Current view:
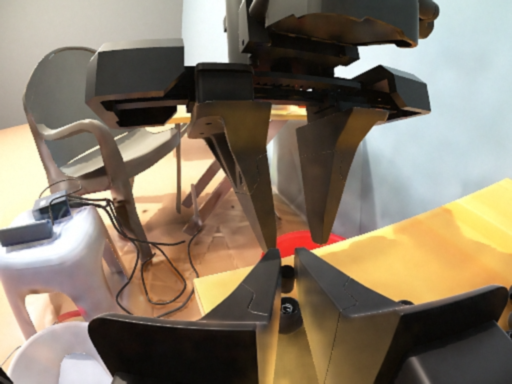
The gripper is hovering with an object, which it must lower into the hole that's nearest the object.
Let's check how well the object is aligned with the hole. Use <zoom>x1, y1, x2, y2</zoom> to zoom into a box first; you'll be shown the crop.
<zoom>220, 250, 320, 350</zoom>
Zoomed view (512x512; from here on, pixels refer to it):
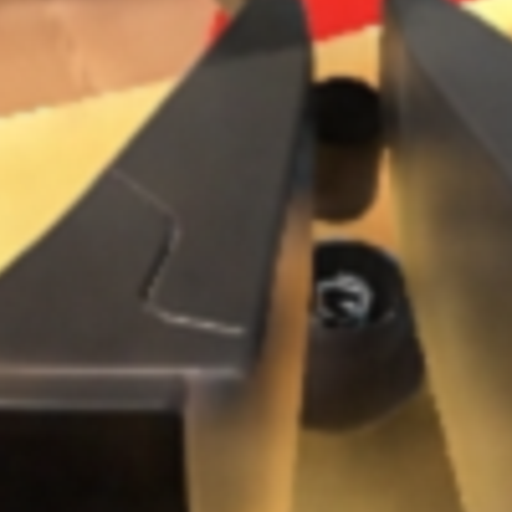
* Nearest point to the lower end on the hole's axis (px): (349, 266)
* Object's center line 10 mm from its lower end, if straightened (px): (349, 108)
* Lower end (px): (335, 190)
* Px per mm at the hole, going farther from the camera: 8.8
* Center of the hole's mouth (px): (345, 284)

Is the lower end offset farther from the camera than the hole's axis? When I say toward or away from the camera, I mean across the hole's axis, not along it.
Yes

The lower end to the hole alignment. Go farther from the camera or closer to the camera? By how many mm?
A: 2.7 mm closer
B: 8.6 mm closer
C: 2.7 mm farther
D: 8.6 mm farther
B
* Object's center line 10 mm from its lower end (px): (340, 127)
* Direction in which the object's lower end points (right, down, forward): [0.04, 0.79, 0.61]
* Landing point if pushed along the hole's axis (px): (332, 209)

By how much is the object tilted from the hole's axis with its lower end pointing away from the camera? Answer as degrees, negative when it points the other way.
13

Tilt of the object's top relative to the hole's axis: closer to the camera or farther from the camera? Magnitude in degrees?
Closer, 13°
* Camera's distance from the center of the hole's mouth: 11.8 cm
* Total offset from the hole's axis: 9.0 mm
